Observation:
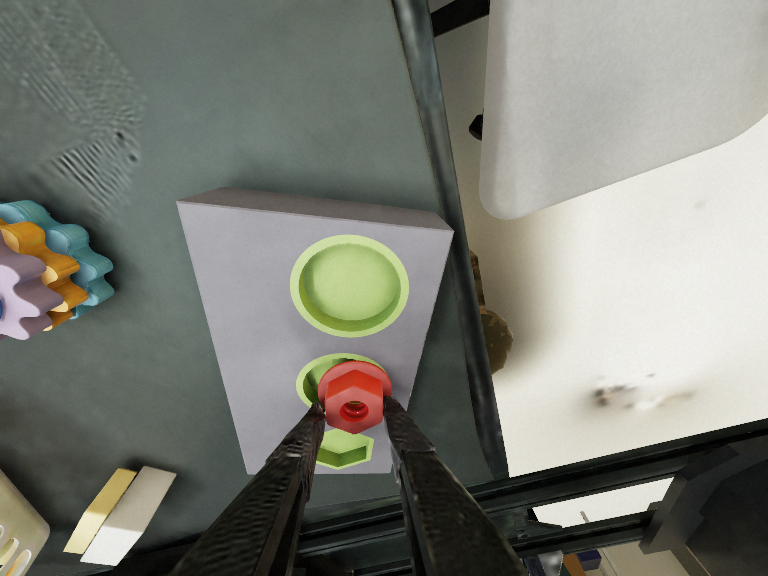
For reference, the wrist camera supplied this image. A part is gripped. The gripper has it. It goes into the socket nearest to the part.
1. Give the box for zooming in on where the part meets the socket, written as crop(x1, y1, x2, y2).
crop(270, 290, 450, 470)
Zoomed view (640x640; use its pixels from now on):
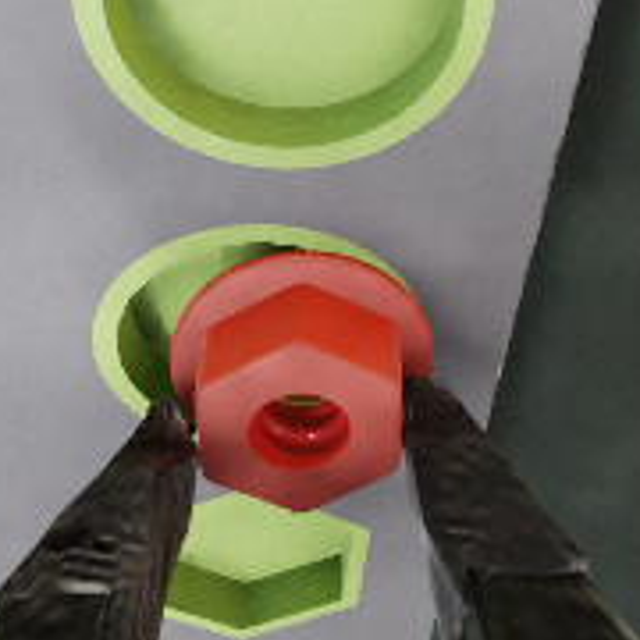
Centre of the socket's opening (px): [262, 347]
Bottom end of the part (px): [303, 353]
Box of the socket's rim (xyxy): [116, 243, 403, 436]
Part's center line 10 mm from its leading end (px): [300, 413]
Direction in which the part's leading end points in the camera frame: [-0.07, -0.37, 0.93]
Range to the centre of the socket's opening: 13.2 cm
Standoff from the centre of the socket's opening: 2 mm
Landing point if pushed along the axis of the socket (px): [304, 339]
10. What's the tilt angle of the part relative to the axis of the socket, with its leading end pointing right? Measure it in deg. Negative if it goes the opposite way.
+1
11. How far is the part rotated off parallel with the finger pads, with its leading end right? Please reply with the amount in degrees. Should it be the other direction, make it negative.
0
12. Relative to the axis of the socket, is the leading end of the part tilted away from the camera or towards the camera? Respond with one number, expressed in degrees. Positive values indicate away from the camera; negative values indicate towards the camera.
+8
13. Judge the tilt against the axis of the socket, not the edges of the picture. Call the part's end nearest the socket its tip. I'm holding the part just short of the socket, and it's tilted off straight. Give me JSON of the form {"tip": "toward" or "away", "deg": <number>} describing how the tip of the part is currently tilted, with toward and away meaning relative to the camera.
{"tip": "away", "deg": 8}
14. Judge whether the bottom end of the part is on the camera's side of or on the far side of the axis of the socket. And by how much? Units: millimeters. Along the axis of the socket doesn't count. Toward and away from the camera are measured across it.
2 mm to the camera's side
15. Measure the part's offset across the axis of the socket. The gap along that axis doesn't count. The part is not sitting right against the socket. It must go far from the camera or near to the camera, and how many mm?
Far from the camera, by 2 mm.
